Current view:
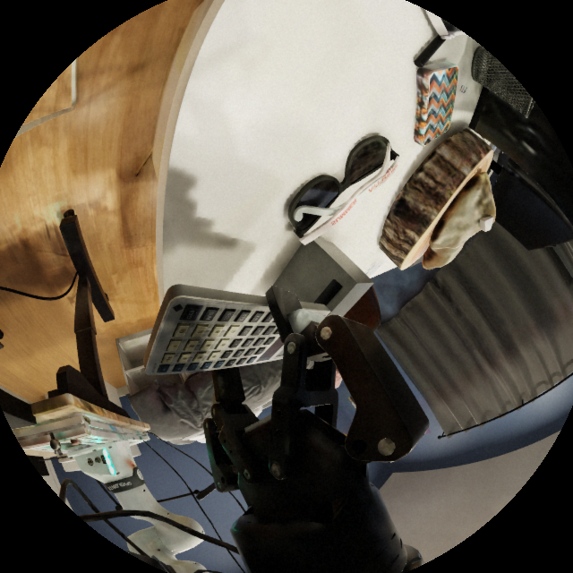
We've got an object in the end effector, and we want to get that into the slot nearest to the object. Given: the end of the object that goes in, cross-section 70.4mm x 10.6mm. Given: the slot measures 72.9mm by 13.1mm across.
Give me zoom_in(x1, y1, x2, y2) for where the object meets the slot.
zoom_in(80, 220, 360, 500)
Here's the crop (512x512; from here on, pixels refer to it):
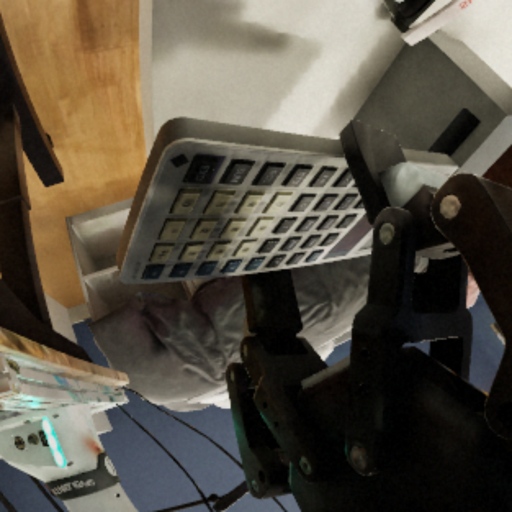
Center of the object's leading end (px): (407, 207)
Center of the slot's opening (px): (434, 158)
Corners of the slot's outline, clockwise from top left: (465, 105), (480, 122), (405, 205), (393, 190)
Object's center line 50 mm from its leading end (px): (338, 212)
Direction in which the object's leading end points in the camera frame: [0.62, 0.13, 0.77]
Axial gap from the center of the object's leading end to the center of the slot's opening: 36.2 mm
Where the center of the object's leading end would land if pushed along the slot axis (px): (442, 194)

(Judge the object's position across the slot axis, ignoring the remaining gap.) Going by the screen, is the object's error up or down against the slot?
The error is down on the screen.

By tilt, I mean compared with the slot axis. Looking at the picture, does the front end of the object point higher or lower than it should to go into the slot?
lower

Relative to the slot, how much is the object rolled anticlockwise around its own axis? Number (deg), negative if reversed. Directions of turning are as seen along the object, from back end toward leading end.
1

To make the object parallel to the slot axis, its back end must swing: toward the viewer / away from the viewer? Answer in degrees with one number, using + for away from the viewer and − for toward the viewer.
3

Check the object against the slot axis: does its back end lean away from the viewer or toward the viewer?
Toward
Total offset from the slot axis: 21.3 mm
